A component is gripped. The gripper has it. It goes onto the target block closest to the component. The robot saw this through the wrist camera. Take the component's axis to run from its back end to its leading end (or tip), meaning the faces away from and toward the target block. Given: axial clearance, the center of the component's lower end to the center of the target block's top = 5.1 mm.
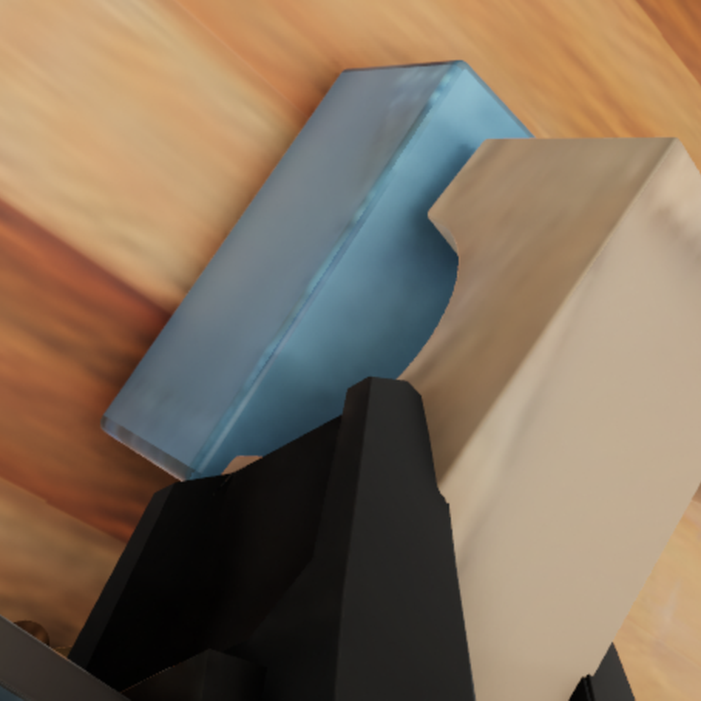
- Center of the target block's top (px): (412, 318)
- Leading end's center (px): (400, 414)
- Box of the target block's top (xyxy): [176, 51, 592, 594]
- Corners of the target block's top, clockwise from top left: (464, 51), (592, 192), (359, 594), (176, 483)
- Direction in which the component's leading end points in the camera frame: [-0.65, -0.04, 0.76]
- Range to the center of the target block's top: 13.0 cm
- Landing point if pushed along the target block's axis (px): (376, 405)
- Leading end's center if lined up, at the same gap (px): (437, 324)
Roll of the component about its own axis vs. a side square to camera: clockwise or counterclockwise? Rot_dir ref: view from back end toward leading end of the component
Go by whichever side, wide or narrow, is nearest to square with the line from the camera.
Clockwise
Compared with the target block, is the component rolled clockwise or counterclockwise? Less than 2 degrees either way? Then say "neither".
Clockwise
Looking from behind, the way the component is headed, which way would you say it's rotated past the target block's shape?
Clockwise.
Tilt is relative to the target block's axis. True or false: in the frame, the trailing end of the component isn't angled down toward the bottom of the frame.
True
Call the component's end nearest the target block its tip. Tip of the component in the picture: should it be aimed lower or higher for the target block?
higher
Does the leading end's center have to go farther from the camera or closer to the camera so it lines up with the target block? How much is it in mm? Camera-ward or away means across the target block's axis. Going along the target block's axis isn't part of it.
1.2 mm farther
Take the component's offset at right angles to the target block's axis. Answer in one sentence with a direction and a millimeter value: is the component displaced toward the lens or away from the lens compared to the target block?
It is displaced 1.2 mm toward the lens.
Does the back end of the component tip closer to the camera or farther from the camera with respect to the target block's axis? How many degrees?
1 degree farther
